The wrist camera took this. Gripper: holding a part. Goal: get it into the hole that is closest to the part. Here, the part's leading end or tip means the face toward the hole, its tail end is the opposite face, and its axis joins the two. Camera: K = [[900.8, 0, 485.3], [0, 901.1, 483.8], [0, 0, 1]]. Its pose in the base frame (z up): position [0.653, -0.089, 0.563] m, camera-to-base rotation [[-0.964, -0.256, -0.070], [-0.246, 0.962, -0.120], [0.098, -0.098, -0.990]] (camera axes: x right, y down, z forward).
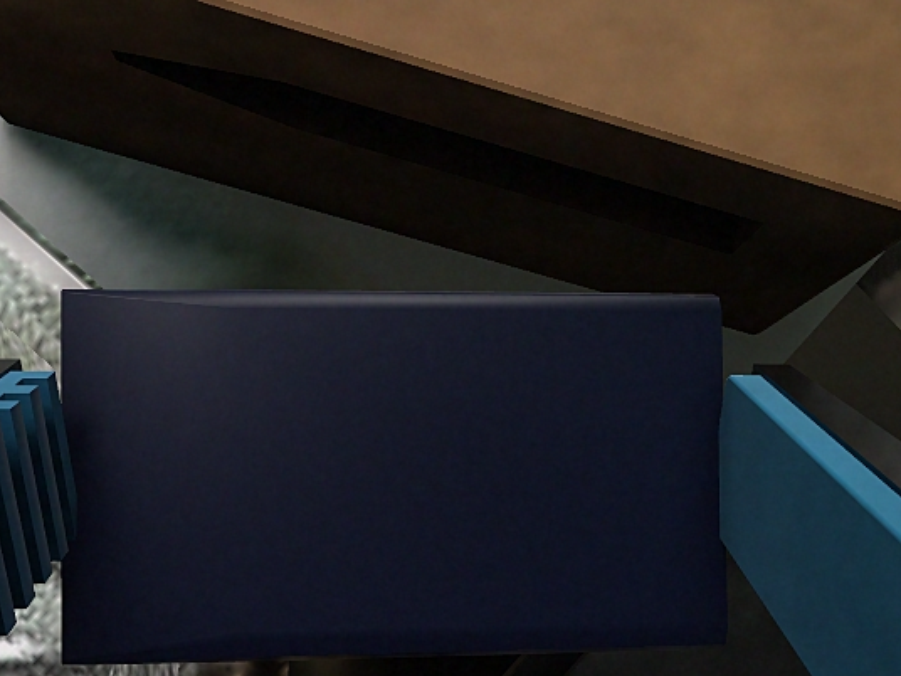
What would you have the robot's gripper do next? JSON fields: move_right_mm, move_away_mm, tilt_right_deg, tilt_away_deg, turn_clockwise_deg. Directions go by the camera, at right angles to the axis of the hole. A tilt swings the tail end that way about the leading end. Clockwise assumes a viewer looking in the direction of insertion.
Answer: {"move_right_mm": 0.1, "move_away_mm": 0.9, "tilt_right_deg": -16, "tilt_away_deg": -3, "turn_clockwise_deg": 0}
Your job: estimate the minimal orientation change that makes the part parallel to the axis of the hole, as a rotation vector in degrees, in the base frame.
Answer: [4, 0, -15]
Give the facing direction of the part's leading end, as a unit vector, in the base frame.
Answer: [0.27, -0.96, 0.07]
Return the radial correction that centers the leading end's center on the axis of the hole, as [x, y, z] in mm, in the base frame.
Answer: [-0.1, 0.0, -0.9]
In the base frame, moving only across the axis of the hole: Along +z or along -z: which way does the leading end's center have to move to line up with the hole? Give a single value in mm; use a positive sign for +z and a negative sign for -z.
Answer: -1
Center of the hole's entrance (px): (438, 149)
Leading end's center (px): (397, 292)
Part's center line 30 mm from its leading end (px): (400, 595)
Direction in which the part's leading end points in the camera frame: [-0.01, -1.00, 0.02]
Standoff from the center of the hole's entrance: 16 mm
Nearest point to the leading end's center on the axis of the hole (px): (398, 295)
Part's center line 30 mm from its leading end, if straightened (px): (316, 587)
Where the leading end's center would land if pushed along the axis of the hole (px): (438, 145)
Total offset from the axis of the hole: 1 mm
